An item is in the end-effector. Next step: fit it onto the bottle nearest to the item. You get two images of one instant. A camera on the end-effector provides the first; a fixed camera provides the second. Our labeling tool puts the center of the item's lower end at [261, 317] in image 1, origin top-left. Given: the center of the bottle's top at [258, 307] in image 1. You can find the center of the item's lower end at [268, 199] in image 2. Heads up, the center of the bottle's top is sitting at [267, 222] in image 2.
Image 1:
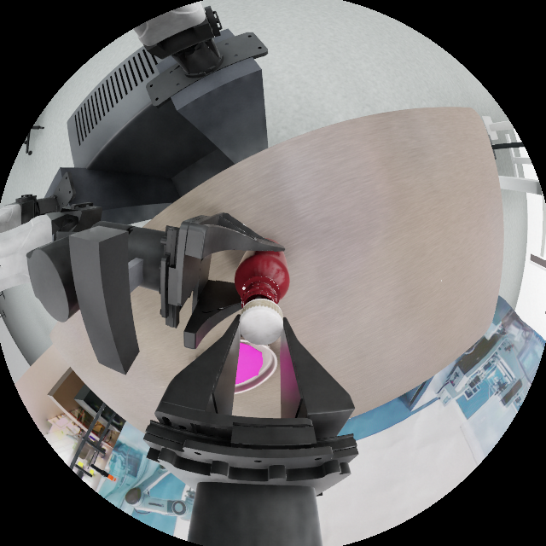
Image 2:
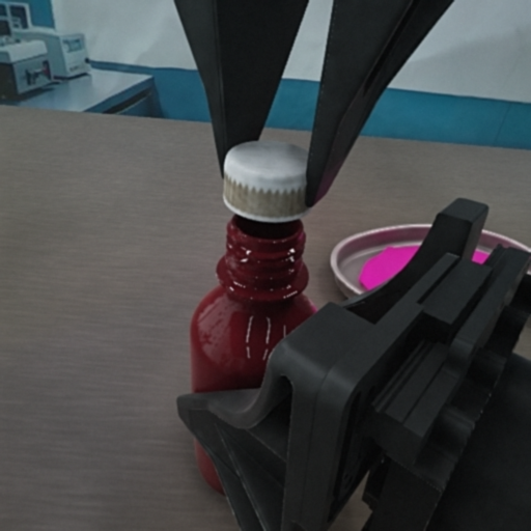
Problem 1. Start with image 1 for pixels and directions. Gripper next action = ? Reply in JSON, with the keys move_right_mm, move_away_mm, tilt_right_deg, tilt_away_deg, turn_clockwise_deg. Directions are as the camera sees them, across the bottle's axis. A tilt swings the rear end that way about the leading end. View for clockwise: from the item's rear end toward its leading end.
{"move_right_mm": -3.0, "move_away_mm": -4.4, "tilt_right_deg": 0, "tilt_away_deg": 1, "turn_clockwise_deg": 0}
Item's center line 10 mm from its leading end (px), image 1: [260, 324]
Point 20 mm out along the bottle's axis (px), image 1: [256, 323]
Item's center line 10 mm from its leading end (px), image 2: [271, 171]
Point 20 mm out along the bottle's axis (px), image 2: [273, 164]
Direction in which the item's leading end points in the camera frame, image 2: [-0.07, 0.80, 0.60]
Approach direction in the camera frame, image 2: [-0.08, 0.81, 0.58]
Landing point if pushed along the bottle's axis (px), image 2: [267, 214]
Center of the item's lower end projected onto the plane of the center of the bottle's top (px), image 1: [262, 312]
